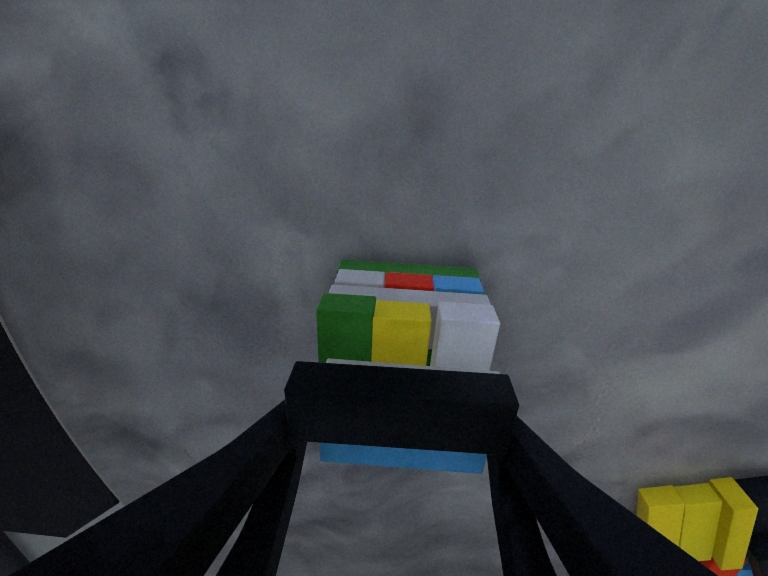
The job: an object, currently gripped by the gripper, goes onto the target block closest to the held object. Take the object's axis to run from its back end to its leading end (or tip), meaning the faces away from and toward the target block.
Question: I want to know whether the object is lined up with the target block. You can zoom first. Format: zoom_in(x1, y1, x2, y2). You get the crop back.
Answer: zoom_in(220, 170, 570, 520)
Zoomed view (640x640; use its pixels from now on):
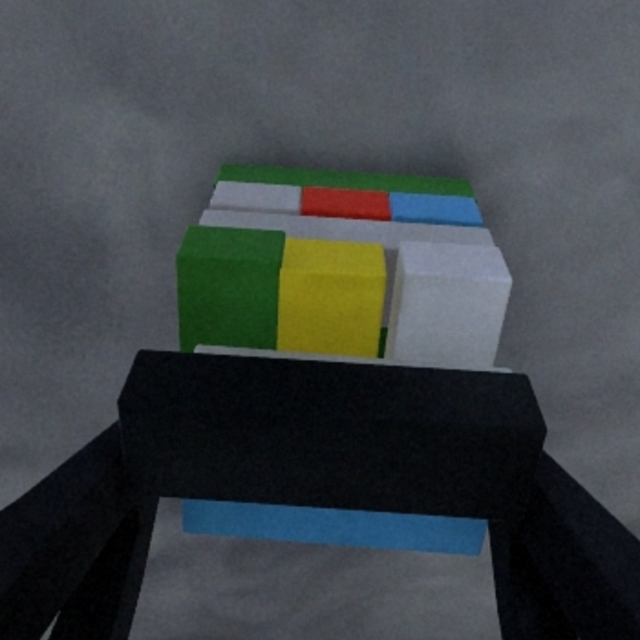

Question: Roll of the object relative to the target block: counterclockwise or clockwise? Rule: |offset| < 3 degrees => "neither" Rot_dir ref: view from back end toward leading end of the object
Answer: neither

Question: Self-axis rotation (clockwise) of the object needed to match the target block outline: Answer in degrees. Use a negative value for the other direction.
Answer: 1

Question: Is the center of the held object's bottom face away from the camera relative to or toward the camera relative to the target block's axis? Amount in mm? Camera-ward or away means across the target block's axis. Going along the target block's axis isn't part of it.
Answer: Away, 3.0 mm

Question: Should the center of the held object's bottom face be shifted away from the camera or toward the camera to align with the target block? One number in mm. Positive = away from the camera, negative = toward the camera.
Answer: -3.0

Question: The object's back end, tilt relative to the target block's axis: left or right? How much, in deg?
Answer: 0 degrees

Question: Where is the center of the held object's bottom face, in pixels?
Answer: (328, 406)

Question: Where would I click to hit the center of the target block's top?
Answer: (330, 314)

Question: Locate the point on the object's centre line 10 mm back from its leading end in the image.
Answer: (326, 463)

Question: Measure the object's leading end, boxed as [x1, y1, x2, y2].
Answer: [137, 346, 528, 462]

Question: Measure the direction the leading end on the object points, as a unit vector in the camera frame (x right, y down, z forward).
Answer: [0.05, -0.46, 0.89]

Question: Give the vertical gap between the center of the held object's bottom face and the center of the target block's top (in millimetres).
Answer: 17.1 mm

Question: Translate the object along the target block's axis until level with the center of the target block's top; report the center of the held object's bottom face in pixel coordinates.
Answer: (329, 330)
